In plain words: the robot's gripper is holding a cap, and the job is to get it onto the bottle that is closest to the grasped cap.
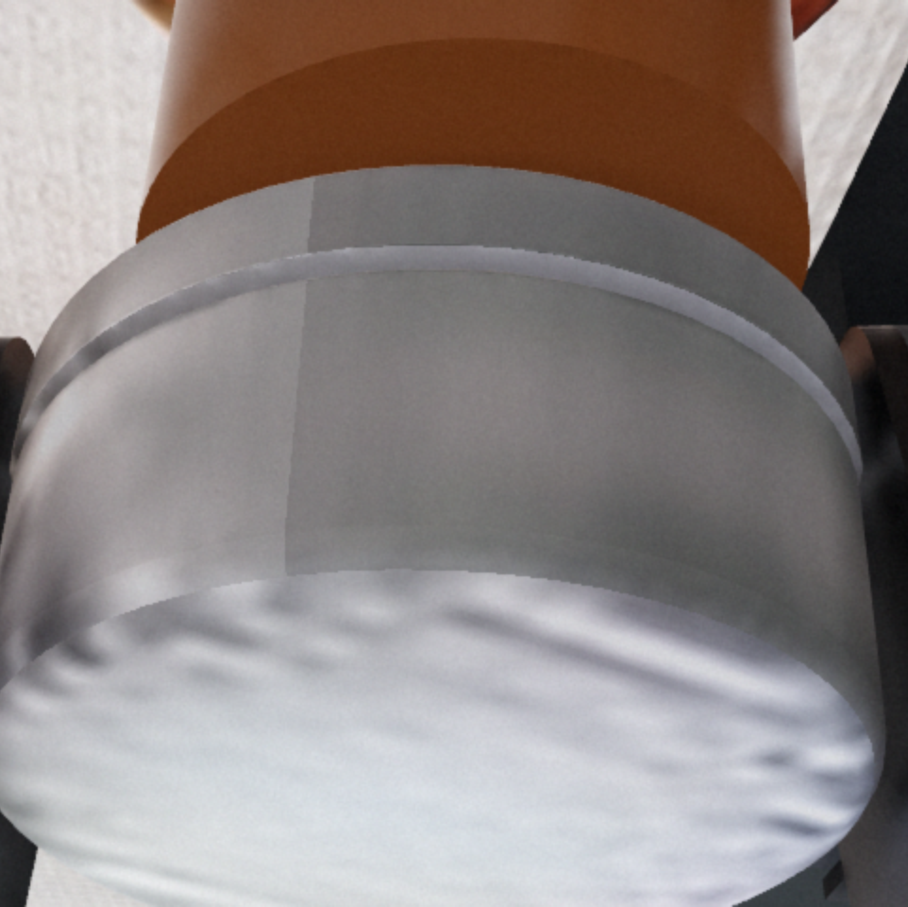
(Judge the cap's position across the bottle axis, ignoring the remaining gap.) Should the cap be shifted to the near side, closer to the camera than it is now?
Yes
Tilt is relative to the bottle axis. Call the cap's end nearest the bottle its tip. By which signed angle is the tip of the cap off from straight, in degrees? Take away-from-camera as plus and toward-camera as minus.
+4°
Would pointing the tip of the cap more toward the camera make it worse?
No
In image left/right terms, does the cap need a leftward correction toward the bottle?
No
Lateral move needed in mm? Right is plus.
2 mm
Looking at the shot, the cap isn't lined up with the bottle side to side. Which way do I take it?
Right
